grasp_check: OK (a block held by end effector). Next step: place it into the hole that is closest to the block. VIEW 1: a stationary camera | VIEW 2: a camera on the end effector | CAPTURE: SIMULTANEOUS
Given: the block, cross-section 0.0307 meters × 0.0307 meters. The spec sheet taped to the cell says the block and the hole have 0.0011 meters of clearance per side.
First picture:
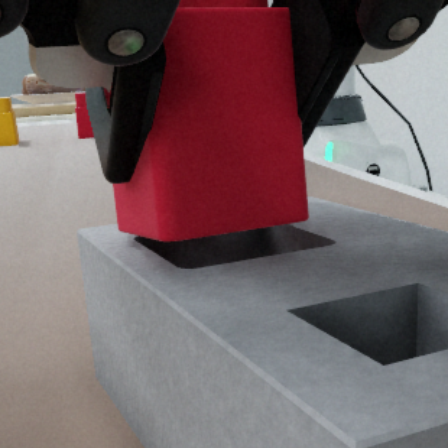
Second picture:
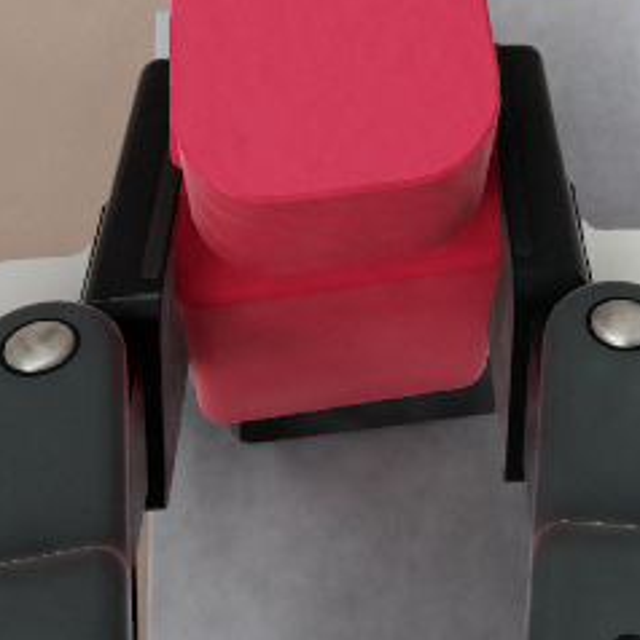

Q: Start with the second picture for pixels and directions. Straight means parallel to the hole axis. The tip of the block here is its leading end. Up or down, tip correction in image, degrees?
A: Up 6°

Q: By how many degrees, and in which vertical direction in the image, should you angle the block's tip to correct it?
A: 6° up

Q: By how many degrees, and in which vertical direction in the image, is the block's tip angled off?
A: 6° down

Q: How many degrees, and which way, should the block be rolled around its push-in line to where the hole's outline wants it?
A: 2° clockwise.

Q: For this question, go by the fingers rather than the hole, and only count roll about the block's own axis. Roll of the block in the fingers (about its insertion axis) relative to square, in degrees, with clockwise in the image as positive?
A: -6°

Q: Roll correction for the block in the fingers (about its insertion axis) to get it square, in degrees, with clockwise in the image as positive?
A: 6°

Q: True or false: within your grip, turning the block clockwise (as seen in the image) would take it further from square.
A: False

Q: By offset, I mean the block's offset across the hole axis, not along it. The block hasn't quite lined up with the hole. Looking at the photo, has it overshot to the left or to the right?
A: It has overshot to the left.
